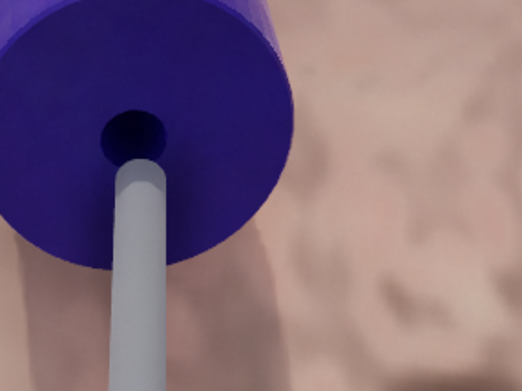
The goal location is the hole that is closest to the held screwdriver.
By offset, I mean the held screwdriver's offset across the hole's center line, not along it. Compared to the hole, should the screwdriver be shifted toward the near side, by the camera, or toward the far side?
Toward the near side, 2.7 mm.
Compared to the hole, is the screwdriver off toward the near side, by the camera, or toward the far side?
Toward the far side, 2.7 mm.
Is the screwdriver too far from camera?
Yes
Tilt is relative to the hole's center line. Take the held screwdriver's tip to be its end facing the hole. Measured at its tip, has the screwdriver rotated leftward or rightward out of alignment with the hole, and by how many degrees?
Rightward, 5.7°
